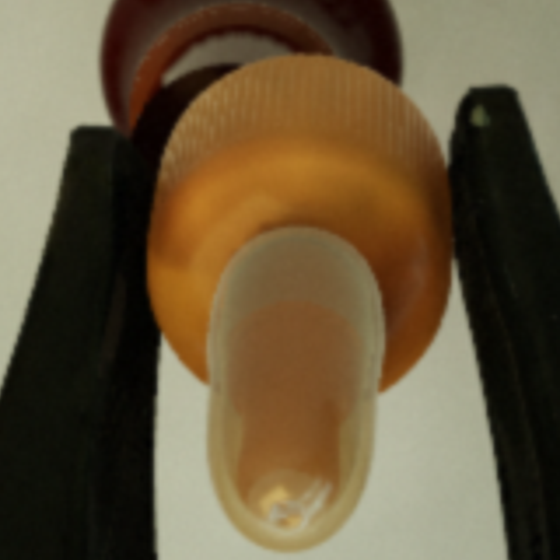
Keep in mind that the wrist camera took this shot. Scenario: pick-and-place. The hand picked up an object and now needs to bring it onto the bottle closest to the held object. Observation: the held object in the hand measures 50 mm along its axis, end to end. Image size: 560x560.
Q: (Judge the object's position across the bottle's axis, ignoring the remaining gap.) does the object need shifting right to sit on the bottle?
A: no
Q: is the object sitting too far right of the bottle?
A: yes
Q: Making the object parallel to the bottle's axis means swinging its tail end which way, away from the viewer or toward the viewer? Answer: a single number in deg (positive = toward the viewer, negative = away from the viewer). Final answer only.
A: +7
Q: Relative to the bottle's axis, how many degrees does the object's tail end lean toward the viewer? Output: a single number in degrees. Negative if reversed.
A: -7
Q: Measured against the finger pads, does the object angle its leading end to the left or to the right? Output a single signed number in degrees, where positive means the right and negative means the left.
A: +1
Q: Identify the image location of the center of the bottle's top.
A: (229, 163)
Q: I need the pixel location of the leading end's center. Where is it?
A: (304, 187)
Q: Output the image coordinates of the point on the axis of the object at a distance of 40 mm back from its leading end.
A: (292, 422)
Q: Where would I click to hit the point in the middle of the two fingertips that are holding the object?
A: (295, 134)
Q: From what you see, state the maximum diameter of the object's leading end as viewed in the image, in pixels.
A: 286 px
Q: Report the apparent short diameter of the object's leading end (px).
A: 259 px
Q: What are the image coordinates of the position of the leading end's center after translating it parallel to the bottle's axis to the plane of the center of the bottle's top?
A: (305, 167)
